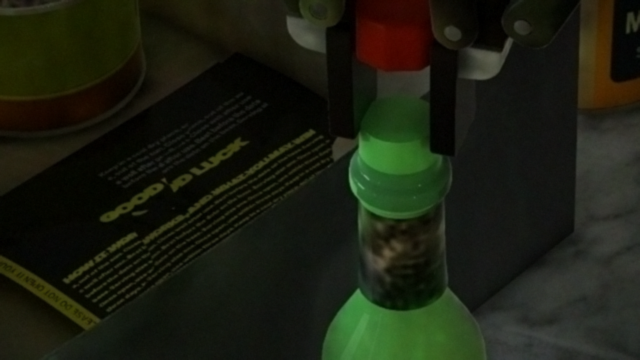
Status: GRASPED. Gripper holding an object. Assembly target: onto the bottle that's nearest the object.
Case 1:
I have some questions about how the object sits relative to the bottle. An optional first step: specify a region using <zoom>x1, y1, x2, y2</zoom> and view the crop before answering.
<zoom>280, 0, 510, 230</zoom>
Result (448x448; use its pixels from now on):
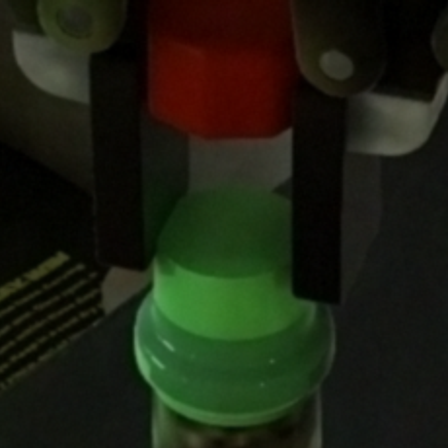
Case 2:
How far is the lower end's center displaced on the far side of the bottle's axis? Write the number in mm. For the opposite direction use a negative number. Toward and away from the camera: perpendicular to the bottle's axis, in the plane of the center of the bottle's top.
-2.9
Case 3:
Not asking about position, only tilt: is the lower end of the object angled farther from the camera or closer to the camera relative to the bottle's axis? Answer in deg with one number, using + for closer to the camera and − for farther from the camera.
5
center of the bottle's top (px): [232, 231]
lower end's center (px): [231, 95]
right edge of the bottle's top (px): [310, 229]
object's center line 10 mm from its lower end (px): [232, 32]
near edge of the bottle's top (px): [232, 279]
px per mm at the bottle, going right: 7.1
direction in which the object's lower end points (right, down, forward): [0.00, 0.83, 0.55]
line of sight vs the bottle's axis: 53°
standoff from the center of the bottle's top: 25.5 mm
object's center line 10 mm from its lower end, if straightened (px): [230, 36]
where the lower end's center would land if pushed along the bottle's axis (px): [233, 243]
